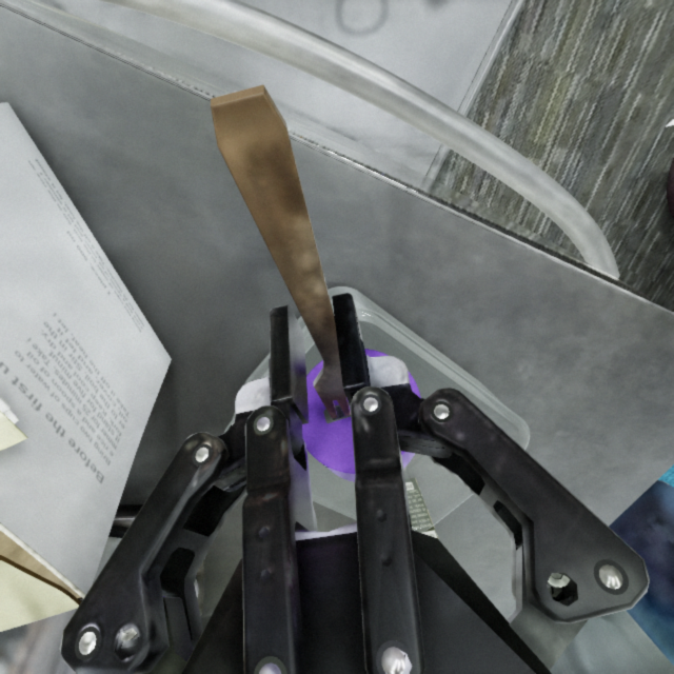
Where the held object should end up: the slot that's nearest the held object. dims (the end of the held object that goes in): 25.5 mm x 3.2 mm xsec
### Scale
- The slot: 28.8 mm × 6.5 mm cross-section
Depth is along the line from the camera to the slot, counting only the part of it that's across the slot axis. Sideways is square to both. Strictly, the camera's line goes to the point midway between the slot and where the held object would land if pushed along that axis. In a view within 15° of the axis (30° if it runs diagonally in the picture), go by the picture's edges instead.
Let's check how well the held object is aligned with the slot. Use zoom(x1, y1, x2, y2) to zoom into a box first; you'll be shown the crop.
zoom(240, 320, 410, 490)
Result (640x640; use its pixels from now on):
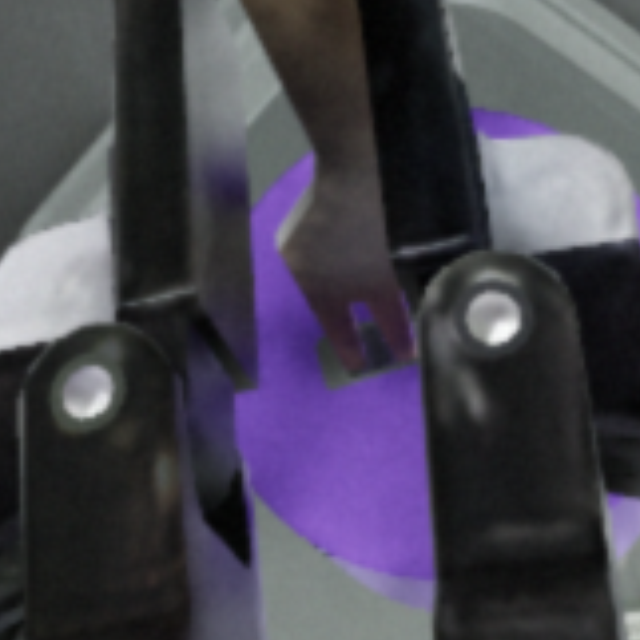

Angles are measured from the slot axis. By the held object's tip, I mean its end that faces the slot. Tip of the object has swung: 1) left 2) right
1

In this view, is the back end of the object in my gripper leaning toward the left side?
No

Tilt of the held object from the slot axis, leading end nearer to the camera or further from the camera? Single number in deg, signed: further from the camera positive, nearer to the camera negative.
-4

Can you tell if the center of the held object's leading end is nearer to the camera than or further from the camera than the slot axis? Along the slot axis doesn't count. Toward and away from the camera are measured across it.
Nearer

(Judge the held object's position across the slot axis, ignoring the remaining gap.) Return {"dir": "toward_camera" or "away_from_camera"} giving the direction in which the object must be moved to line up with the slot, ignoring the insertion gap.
{"dir": "away_from_camera"}

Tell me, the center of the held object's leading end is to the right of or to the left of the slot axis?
Left

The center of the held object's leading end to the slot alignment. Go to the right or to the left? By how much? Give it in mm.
2.3 mm right

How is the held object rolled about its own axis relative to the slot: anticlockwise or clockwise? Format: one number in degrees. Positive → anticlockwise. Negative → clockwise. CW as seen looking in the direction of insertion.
-7

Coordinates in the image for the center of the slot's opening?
[439, 327]

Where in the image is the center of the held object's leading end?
[431, 346]

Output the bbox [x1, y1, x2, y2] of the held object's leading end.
[342, 320, 520, 372]

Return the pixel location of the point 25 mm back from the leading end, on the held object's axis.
[405, 277]

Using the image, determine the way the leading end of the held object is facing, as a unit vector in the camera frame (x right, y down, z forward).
[0.16, 0.50, 0.85]

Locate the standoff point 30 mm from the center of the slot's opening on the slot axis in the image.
[409, 260]

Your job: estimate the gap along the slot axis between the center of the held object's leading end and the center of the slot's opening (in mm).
4.5

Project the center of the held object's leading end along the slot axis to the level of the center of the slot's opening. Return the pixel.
[435, 355]
